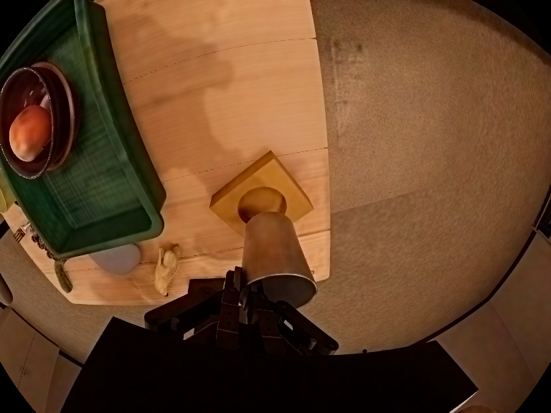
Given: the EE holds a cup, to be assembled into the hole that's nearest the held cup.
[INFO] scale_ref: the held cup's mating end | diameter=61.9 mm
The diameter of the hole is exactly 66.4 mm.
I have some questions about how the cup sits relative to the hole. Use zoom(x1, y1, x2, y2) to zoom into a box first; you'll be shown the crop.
zoom(180, 130, 370, 320)
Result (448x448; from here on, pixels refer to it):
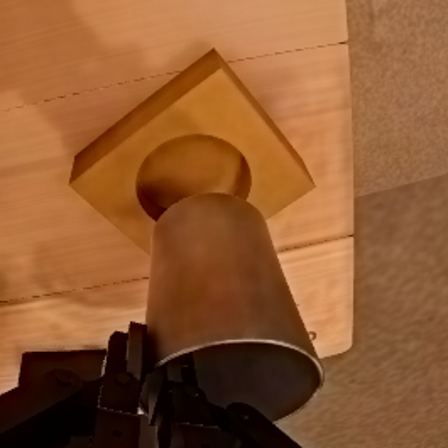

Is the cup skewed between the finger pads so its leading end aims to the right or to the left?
left

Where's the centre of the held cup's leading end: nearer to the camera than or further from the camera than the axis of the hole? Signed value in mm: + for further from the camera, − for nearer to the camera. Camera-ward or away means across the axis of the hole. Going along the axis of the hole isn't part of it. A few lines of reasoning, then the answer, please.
Leading end at [209, 236], hole at [193, 185]
Gap along the axis ≈ 36.9 mm
Pushed straight in, it lands at [202, 196]
Its miss has a component of 11.8 px further from the camera
Scale that way ≈ 1.44 px/mm
Offset = 11.8 / 1.44 = 8.2 mm
So: +8.2

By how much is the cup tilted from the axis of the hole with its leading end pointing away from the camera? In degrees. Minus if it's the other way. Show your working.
If it were straight, the cup would be seen about 40° from end-on
It's seen about 42° from end-on
Its rear end leans 42 - 40 = 2° further from the camera, so its leading end points nearer to the camera
So: -2

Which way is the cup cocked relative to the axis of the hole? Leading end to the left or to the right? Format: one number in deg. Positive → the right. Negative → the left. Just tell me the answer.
+2

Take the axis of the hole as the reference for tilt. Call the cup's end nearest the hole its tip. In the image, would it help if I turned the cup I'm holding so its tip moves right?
No

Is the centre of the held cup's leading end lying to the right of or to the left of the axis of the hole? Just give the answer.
right

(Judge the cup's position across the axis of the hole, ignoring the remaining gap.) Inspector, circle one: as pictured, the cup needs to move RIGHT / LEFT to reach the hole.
Left
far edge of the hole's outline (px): [201, 230]
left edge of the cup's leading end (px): [153, 244]
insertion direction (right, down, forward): [-0.13, -0.55, 0.83]
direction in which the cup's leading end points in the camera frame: [-0.11, -0.58, 0.81]
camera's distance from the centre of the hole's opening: 29.2 cm
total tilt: 3°
